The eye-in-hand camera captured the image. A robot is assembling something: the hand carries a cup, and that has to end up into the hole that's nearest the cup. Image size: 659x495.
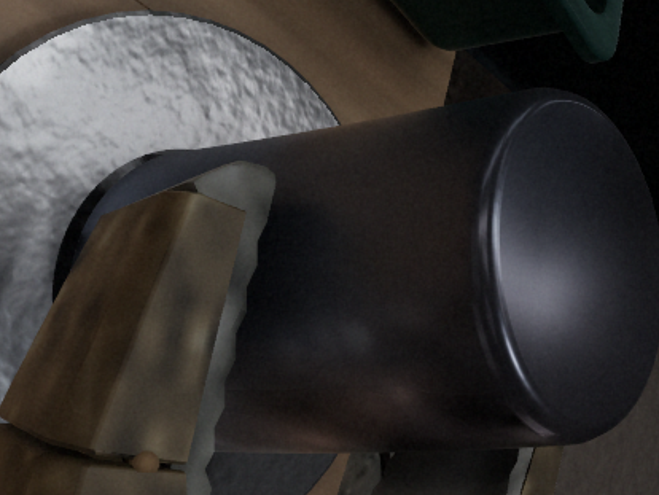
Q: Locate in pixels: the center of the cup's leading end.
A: (214, 300)
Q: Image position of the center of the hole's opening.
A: (191, 296)
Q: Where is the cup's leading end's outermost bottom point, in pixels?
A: (204, 451)
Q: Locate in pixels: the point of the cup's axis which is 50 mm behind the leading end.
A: (344, 290)
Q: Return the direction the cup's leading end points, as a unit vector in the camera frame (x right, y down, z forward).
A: [-0.60, 0.22, 0.77]
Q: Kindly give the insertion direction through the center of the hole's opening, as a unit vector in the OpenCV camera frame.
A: [-0.66, 0.11, 0.74]
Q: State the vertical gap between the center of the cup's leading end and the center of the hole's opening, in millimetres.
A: 11 mm
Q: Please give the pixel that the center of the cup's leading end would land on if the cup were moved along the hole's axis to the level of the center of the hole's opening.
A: (190, 297)
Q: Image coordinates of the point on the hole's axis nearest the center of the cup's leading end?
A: (214, 299)
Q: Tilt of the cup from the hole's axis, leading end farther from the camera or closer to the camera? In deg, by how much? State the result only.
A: farther, 5°
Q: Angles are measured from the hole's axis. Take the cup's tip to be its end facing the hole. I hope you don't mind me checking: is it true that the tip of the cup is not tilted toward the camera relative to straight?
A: Yes
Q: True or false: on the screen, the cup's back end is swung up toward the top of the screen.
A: True
